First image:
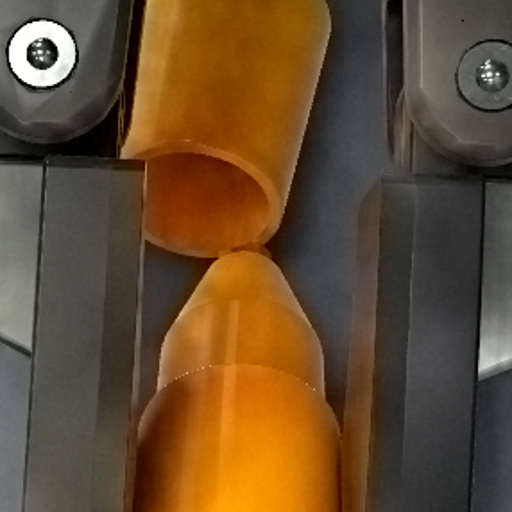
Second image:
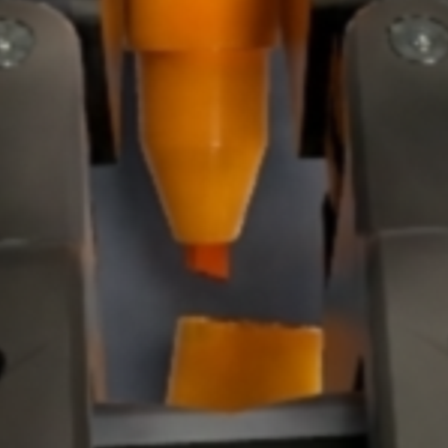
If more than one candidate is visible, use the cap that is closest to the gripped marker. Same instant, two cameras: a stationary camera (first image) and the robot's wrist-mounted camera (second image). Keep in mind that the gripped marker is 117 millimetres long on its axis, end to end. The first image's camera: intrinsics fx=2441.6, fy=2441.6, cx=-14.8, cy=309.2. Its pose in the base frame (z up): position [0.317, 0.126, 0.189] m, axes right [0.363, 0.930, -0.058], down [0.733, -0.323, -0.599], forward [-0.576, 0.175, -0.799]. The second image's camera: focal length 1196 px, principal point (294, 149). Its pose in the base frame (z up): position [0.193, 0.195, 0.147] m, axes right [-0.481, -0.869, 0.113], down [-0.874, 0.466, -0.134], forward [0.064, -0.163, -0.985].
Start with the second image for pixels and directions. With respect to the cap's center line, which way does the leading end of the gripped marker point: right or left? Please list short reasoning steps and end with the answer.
Leading end at (211, 282)
20 mm back along its center line: (207, 104)
If it were straight, that would be at (227, 106)
The difference has a component of 19.6 px left
At about 9.0 px/mm, that's 19.6 / 9.0 = 2.2 mm
Its back end leans asin(2.2 / 20) = 6° that way, so its leading end points right
Answer: Right

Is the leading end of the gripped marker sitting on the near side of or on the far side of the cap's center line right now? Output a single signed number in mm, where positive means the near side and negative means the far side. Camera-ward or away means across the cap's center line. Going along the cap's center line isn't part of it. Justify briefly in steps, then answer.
The second image: leading end at (211, 282), cap at (250, 323)
The first image: leading end at (240, 249), cap at (196, 202)
Let g be the gap along the axis, d the offset away from the second image's camera, and s the offset to the right in the second image
s ≈ -4.8 mm
In the second image it looks 4.2 mm out along the axis: 1.0 g + 0.03 d = 4.2
In the first image it looks 3.3 mm out along the axis: 0.76 g + 0.64 d + 0.04 s = 3.3
Solving: g = 4.2 mm, d = 0.5 mm
Answer: -0.5

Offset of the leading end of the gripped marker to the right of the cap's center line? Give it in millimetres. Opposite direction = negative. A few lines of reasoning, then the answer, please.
Leading end at (211, 282), cap at (250, 323)
Gap along the axis ≈ 4.2 mm
Pushed straight in, it lands at (207, 319)
Its miss has a component of 43.3 px left
Scale that way ≈ 9.03 px/mm
Offset = 43.3 / 9.03 = 4.8 mm
Answer: -4.8

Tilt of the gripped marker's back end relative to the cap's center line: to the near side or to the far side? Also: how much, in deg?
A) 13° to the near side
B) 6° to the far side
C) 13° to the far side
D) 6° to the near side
A

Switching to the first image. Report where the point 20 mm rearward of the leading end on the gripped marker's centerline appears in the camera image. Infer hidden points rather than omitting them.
(235, 393)

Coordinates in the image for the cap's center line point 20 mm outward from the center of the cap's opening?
(158, 374)

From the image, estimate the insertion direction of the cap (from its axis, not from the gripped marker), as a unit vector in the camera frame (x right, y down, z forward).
[0.22, -0.77, 0.60]

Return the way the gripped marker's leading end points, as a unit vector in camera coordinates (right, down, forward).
[0.10, -0.63, 0.77]

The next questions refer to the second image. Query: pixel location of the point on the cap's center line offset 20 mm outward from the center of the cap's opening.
(266, 146)

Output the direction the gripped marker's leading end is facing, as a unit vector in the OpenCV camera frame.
[0.01, 0.99, 0.11]

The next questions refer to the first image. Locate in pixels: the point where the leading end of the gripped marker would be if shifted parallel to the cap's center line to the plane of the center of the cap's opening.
(247, 214)
